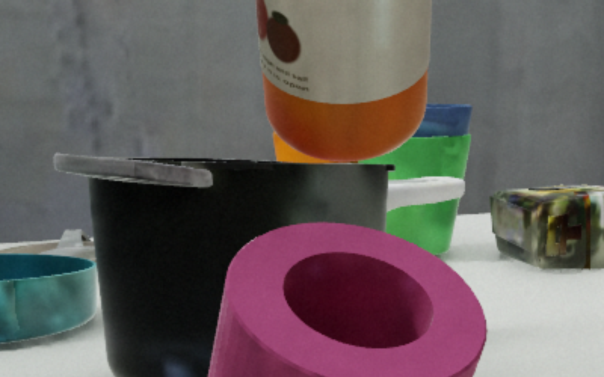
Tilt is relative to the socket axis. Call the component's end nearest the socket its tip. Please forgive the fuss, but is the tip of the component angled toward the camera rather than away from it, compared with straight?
No
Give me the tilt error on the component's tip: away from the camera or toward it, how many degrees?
Away from the camera, 8°
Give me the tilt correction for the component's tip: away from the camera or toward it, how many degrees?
Toward the camera, 8°
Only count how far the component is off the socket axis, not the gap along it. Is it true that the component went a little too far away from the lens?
Yes
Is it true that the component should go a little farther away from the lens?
No
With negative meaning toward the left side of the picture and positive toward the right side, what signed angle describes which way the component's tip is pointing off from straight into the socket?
+12°
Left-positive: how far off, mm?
11 mm
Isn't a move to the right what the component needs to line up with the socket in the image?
Yes
